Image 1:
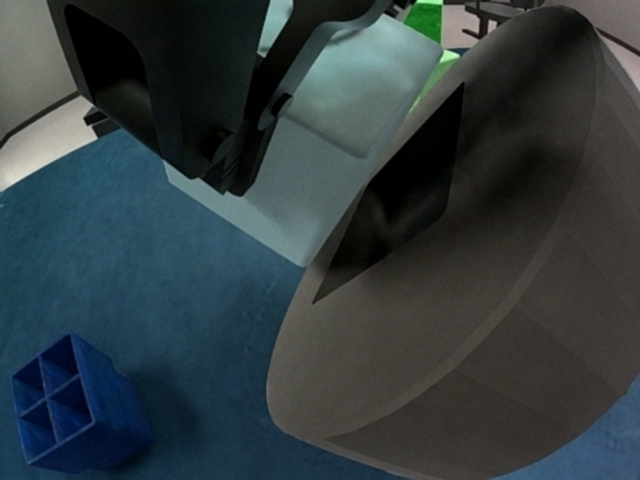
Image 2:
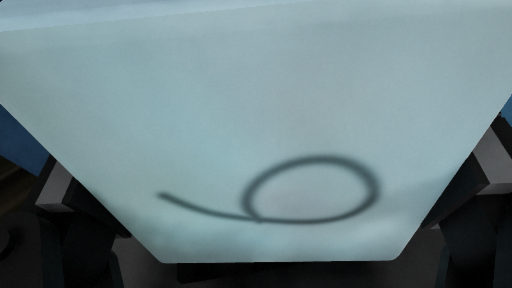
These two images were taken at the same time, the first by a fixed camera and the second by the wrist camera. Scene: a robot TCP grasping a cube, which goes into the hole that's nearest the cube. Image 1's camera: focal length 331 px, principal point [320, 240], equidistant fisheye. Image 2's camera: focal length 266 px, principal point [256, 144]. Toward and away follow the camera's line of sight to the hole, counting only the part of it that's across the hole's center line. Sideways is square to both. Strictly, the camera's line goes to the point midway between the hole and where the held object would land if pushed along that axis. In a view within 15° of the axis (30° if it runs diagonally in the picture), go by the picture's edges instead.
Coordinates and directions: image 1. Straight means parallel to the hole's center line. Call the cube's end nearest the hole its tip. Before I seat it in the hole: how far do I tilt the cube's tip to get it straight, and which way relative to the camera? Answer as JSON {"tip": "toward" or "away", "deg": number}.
{"tip": "away", "deg": 10}
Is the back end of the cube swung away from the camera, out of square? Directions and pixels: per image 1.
Yes
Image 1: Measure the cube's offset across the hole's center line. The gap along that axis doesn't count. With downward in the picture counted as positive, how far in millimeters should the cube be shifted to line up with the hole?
+6.0 mm
